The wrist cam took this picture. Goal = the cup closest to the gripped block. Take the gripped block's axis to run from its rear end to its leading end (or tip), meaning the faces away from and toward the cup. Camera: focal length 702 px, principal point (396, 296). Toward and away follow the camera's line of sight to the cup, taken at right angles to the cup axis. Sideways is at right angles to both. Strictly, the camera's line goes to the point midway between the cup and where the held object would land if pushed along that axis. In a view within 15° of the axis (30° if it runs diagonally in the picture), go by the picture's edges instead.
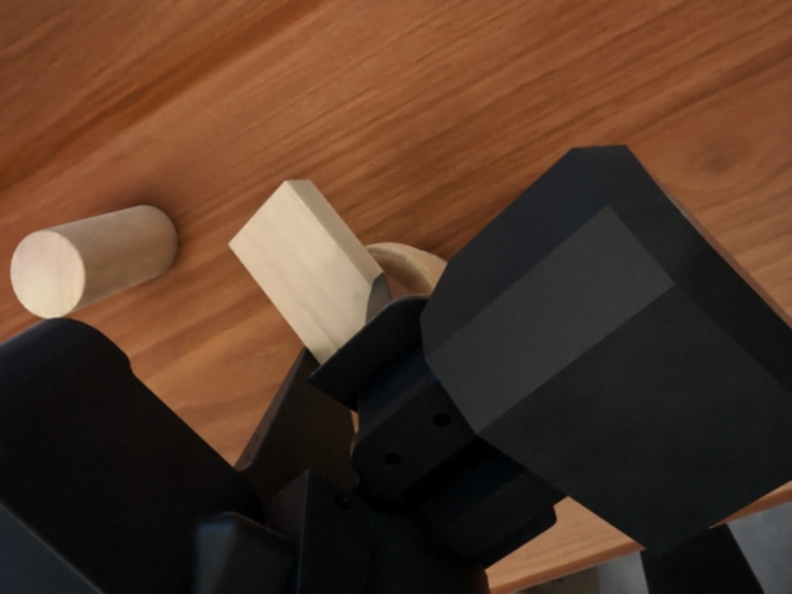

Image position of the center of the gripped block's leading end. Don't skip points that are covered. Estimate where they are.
(368, 320)

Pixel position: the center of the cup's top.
(374, 320)

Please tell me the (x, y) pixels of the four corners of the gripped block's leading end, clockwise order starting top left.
(310, 178), (496, 410), (426, 462), (254, 240)

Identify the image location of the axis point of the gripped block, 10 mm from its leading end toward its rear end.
(353, 326)

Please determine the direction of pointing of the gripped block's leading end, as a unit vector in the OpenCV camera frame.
[0.40, -0.15, 0.90]

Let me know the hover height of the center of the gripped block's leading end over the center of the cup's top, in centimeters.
0.6

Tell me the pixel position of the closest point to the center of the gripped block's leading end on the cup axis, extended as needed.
(368, 322)

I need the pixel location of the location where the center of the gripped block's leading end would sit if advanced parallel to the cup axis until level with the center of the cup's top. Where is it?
(374, 317)

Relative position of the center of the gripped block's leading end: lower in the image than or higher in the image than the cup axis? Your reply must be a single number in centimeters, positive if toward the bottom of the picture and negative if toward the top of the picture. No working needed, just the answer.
-0.1

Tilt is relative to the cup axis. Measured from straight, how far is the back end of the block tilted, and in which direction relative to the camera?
10°, away from the camera

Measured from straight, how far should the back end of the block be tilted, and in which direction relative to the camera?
10°, toward the camera
